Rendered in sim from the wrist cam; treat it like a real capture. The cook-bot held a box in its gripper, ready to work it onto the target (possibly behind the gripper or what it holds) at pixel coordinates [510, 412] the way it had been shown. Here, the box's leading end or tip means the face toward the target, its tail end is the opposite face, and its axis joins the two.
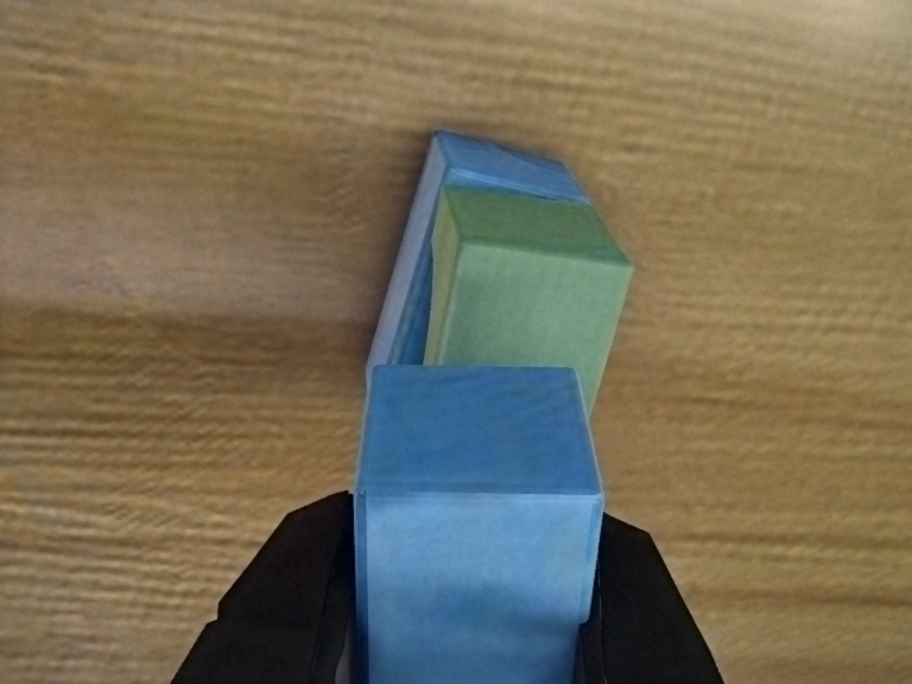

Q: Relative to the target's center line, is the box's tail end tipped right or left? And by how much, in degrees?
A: left, 7°
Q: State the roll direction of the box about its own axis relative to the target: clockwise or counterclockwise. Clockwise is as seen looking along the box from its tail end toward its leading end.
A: counterclockwise
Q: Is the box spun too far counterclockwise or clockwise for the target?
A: Counterclockwise
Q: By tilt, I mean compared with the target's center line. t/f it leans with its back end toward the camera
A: false
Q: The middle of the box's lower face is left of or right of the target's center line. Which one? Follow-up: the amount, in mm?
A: left, 10.7 mm
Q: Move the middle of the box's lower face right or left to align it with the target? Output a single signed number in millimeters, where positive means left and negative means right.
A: -10.7
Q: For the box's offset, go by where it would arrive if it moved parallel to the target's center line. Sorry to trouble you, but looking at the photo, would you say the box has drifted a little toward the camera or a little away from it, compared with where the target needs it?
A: away
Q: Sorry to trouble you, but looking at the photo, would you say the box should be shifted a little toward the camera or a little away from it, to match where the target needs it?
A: toward
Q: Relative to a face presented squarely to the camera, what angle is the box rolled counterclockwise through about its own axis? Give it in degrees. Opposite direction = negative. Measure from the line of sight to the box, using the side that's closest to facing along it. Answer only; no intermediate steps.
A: 0
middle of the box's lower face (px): (466, 527)
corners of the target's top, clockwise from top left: (460, 237), (638, 266), (551, 559), (396, 542)
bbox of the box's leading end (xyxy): [370, 354, 578, 670]
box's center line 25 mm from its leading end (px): (461, 651)
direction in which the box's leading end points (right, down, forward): [0.04, -0.49, 0.87]
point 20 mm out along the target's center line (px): (525, 475)
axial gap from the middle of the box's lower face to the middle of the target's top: 27.6 mm
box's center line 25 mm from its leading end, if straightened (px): (483, 642)
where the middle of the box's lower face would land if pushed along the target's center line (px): (452, 433)
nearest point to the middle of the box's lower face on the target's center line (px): (532, 503)
